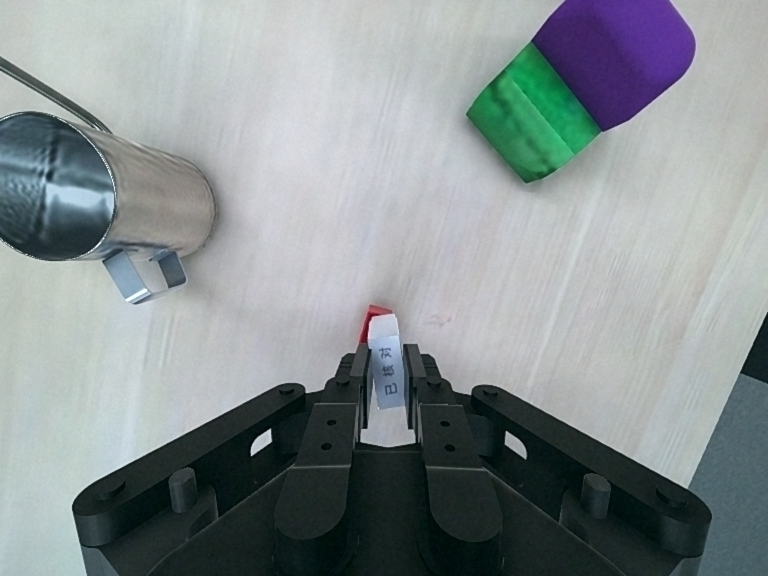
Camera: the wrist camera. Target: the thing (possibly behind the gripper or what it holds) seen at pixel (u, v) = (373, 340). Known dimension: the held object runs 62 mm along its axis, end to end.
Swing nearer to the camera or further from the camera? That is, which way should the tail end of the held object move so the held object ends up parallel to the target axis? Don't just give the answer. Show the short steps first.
Leading end at (387, 341)
50 mm back along its center line: (388, 364)
If it were straight, that would be at (388, 373)
The difference has a component of 8.8 px nearer to the camera
At about 1.91 px/mm, that's 8.8 / 1.91 = 4.6 mm
Its tail end leans asin(4.6 / 50) = 5° that way, so its leading end points further from the camera
Answer: Further
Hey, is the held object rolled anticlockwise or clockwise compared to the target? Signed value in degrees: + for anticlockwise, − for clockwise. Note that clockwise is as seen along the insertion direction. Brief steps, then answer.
Across its leading end, its midline runs from (375, 342) to (398, 339)
Matched to the target, that would run from (376, 337) to (398, 344)
So it's rolled about 25° anticlockwise
Answer: 25
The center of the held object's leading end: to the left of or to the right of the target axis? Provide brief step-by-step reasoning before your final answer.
Leading end at (387, 341), target at (373, 340)
Gap along the axis ≈ 2.5 mm
Pushed straight in, it lands at (387, 339)
Its miss has a component of 13.6 px to the right
Scale that way ≈ 1.52 px/mm
Offset = 13.6 / 1.52 = 8.9 mm
Answer: Right
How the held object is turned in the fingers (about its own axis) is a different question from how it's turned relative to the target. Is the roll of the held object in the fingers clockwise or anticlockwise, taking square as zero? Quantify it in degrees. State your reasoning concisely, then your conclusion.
Across its leading end, its midline runs from (375, 342) to (398, 339)
Square in the fingers, that would run from (375, 341) to (398, 341)
So it's rolled about 9° anticlockwise
Answer: Anticlockwise, 9°
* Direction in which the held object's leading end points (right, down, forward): [0.00, -0.07, 1.00]
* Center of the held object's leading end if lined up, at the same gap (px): (373, 342)
